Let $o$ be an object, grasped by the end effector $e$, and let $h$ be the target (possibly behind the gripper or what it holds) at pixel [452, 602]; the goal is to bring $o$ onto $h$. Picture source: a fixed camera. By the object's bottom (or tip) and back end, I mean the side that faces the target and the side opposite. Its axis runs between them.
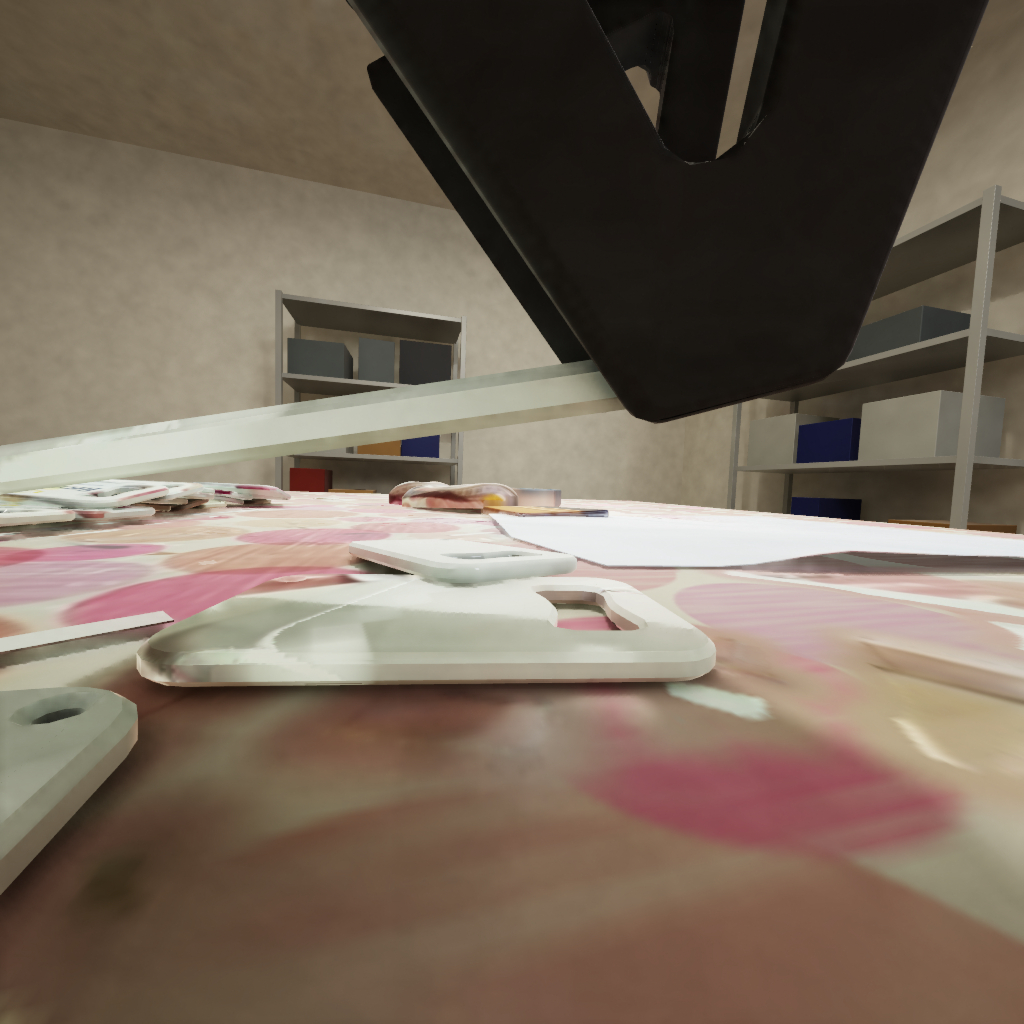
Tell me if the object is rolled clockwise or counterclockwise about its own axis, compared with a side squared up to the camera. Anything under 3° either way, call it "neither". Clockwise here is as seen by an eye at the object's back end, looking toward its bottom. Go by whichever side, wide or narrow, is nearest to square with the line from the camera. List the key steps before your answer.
Across its bottom, its midline runs from (146, 471) to (712, 394)
Square to the camera, that would run from (75, 482) to (672, 398)
So it's rolled about 16° clockwise
Final answer: clockwise
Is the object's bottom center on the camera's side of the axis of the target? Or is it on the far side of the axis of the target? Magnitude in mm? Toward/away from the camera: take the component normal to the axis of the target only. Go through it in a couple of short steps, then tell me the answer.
Bottom at (415, 434), target at (452, 602)
Gap along the axis ≈ 29.4 mm
Pushed straight on, it lands at (411, 633)
Its miss has a component of 29.6 px towards the camera
Scale that way ≈ 1.86 px/mm
Offset = 29.6 / 1.86 = 15.9 mm
Final answer: camera's side, 15.9 mm
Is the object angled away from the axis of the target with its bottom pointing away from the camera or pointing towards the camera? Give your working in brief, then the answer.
If it were straight, the object would be seen about 96° from end-on
It's seen about 89° from end-on
Its back end leans 96 - 89 = 7° towards the camera, so its bottom points away from the camera
Final answer: away
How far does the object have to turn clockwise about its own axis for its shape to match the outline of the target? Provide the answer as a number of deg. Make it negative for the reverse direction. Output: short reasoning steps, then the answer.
Across its bottom, its midline runs from (146, 471) to (712, 394)
Matched to the target, that would run from (109, 477) to (692, 396)
So it's rolled about 8° clockwise
Final answer: -8
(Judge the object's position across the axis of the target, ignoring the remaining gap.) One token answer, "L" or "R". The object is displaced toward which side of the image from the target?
L
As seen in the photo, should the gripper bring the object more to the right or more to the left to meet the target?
It should bring it more to the right.
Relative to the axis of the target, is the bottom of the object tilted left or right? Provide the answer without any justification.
right
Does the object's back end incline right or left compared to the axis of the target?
left
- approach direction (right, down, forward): [-0.03, 1.00, 0.06]
